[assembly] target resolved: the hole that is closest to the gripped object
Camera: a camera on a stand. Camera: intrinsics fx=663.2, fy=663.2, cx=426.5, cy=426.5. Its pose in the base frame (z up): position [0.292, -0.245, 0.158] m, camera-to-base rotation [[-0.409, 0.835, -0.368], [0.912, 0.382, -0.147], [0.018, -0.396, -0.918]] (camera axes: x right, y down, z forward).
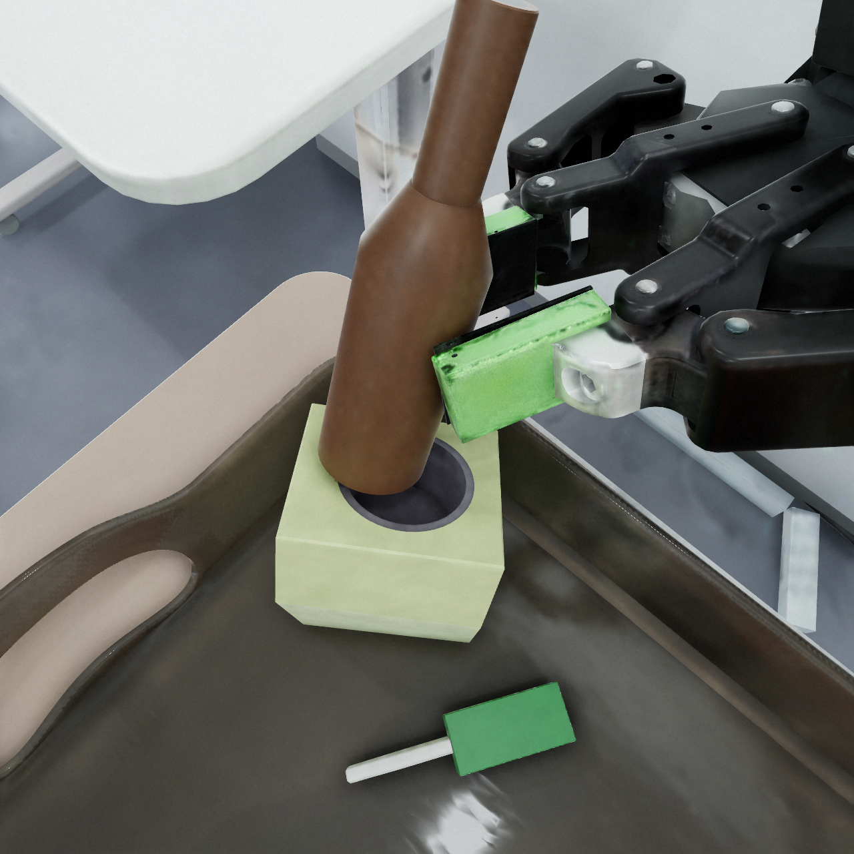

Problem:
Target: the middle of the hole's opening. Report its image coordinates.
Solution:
(406,476)
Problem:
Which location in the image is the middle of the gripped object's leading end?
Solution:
(371,454)
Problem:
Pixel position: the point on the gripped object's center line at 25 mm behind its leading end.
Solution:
(392,380)
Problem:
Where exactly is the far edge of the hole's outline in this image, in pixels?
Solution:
(412,435)
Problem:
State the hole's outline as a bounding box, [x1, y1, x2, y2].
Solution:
[345, 434, 466, 524]
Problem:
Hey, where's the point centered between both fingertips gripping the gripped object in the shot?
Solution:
(413,348)
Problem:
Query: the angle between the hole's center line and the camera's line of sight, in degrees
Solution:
43
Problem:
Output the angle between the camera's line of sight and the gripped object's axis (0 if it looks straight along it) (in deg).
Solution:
47
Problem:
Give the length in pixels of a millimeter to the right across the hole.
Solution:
3.9
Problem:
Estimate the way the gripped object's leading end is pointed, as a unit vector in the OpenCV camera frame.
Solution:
[-0.25, 0.73, 0.64]
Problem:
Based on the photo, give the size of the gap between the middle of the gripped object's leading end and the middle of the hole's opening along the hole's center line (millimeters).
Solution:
1.6
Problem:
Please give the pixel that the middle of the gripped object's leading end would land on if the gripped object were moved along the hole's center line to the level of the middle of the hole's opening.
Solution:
(371,459)
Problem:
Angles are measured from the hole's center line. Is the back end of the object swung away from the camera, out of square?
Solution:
Yes
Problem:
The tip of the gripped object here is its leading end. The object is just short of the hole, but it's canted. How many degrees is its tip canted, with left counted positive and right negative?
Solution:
+5°
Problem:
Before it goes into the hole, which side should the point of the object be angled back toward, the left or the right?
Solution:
It should be angled back toward the right.
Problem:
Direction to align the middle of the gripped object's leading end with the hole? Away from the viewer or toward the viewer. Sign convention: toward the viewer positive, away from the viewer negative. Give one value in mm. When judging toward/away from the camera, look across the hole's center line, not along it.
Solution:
4.0
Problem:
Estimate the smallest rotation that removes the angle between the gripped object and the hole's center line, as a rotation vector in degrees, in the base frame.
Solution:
[4, 3, 2]
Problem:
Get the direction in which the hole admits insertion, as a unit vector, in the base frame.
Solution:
[0.42, 0.04, -0.91]
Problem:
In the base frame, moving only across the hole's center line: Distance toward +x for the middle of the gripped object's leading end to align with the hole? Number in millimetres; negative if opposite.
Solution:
0.7
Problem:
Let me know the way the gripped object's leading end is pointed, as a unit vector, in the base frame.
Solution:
[0.48, -0.04, -0.88]
